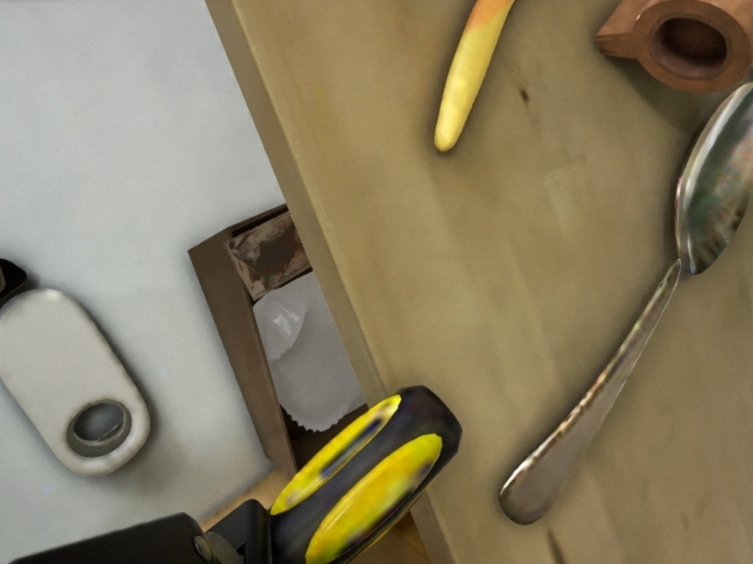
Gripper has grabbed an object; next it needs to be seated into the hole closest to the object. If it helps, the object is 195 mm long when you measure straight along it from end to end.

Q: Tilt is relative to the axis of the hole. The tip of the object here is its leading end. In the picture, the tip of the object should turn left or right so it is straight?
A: left
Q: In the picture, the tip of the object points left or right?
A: right
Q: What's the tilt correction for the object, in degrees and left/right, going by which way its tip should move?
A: 12° left
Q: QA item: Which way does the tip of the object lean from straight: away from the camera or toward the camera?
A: The tip leans 2° away from the camera.
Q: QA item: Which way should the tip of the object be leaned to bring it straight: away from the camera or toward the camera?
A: The tip should be leaned 2° toward the camera.
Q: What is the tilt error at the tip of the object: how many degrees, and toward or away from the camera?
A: 2° away from the camera
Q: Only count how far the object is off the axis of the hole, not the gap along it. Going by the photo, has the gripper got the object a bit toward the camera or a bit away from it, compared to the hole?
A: A bit away from the camera, 9.8 mm.
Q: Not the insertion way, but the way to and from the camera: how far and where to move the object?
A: 9.8 mm closer to the camera
